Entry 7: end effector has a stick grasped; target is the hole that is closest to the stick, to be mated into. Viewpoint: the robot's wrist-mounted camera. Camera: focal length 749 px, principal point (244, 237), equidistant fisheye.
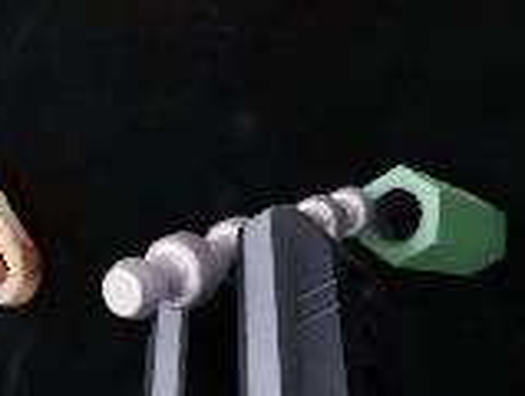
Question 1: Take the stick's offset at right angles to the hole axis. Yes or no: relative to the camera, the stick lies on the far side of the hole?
Yes
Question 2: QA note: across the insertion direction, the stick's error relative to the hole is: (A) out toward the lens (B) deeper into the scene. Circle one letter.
B
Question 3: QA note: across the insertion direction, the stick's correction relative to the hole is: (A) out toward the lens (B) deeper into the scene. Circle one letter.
A
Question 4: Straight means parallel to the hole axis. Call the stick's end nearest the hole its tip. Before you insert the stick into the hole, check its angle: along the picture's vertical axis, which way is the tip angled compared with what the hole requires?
Up
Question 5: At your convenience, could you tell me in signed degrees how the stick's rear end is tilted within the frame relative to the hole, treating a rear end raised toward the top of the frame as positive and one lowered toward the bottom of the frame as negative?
-12°
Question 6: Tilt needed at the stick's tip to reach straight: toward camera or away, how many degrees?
Toward, 9°
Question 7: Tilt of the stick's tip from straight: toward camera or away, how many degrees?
Away, 9°
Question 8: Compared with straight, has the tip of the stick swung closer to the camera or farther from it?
farther
